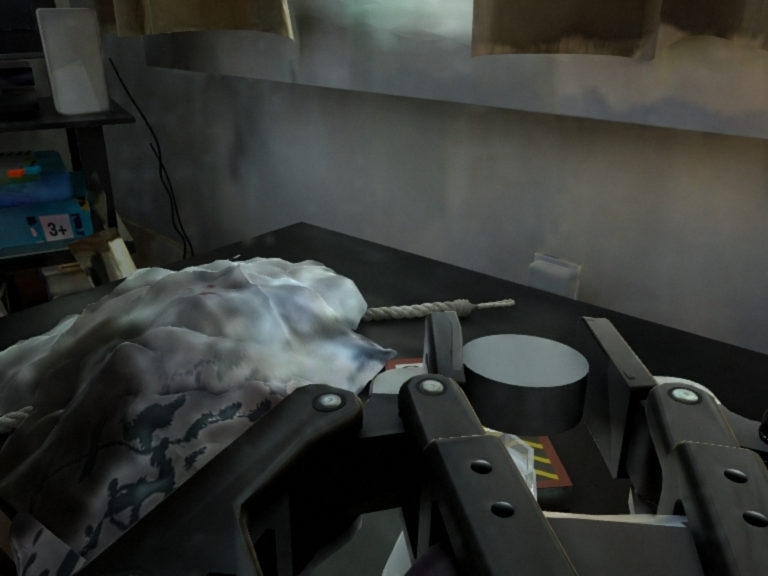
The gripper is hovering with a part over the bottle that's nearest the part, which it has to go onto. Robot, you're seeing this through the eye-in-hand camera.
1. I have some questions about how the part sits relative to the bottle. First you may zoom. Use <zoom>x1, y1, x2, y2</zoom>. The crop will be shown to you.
<zoom>380, 306, 650, 576</zoom>
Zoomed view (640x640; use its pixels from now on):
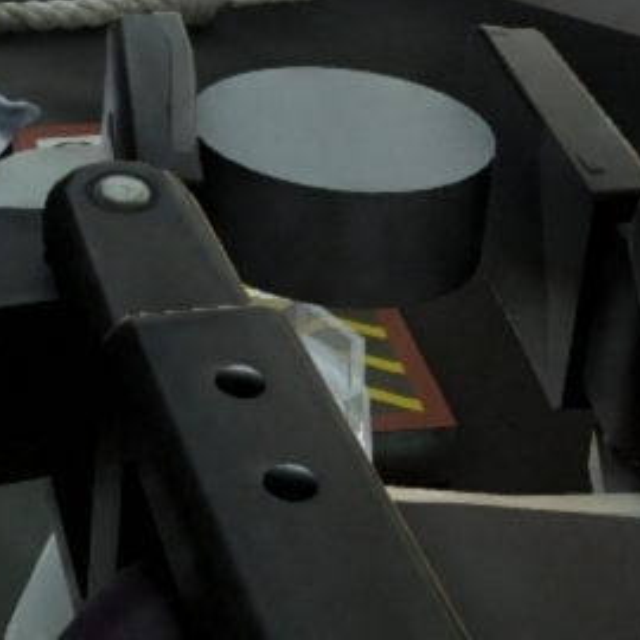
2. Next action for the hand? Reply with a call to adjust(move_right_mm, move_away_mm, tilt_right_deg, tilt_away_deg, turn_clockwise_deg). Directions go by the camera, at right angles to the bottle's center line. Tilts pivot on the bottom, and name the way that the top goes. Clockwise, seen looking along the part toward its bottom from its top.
adjust(-6.3, 6.6, 0, -5, 0)
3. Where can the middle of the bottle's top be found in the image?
(258, 350)
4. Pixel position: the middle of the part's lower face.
(329, 232)
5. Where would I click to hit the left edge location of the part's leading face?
(183, 215)
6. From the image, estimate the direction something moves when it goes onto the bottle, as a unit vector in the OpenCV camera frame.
[0.00, 0.92, 0.40]
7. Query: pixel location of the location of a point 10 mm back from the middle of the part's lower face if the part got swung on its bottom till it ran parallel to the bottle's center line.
(337, 146)
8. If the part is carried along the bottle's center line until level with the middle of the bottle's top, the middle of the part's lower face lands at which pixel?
(314, 396)
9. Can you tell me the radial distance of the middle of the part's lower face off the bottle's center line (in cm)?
0.9 cm
